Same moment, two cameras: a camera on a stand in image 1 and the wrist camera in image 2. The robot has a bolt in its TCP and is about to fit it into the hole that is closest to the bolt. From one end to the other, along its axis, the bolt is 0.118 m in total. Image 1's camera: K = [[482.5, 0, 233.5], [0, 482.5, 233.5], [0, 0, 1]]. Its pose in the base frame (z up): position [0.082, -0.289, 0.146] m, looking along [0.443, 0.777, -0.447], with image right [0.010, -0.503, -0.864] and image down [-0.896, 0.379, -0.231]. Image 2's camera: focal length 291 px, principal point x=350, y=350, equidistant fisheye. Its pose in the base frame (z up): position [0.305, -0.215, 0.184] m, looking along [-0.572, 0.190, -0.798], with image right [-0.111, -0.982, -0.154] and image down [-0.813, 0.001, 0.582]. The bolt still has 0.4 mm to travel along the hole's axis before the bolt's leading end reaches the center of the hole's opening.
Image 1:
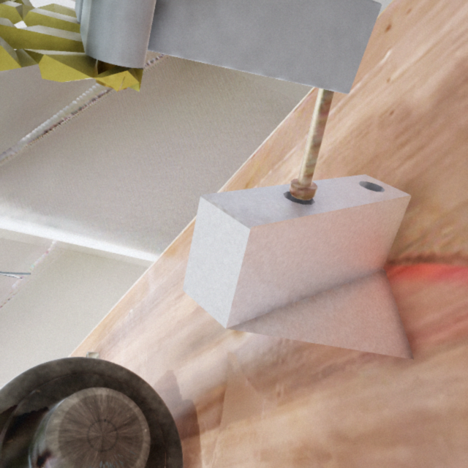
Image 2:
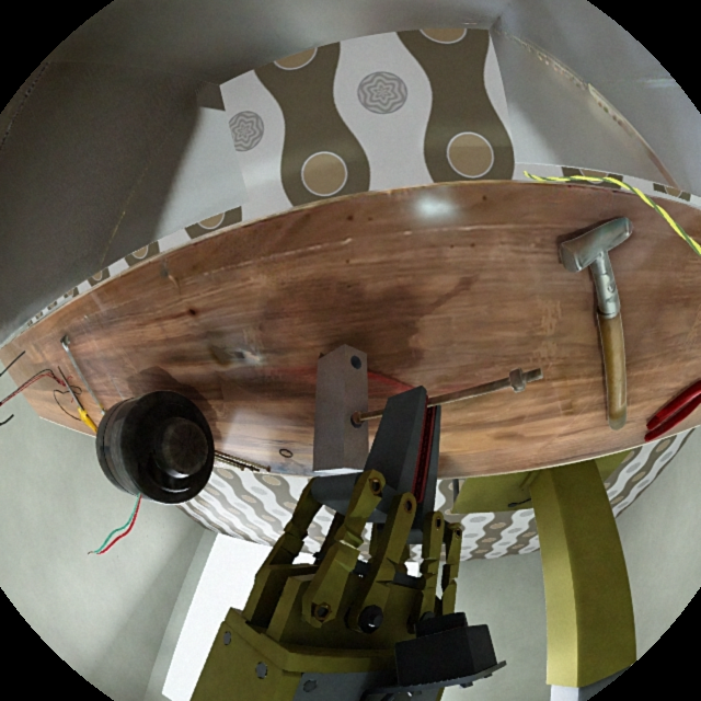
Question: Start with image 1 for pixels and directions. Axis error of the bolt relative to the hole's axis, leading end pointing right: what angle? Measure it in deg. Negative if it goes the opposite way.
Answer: 2.4

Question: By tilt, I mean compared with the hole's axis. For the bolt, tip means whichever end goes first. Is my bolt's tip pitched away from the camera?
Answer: Yes.

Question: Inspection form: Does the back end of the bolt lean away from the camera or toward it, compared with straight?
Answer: The back end leans 3.8° toward the camera.
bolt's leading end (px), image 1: x=301, y=195
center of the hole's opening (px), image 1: x=299, y=197
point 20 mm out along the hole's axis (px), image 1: x=316, y=137
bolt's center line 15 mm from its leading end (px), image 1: x=312, y=151
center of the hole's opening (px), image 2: x=356, y=420
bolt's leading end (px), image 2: x=356, y=417
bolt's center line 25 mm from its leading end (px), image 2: x=384, y=412
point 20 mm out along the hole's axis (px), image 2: x=378, y=414
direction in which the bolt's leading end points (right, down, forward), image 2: [-0.66, 0.29, 0.70]
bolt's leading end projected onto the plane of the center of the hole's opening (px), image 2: x=355, y=417
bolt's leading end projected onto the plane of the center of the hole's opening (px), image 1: x=301, y=196
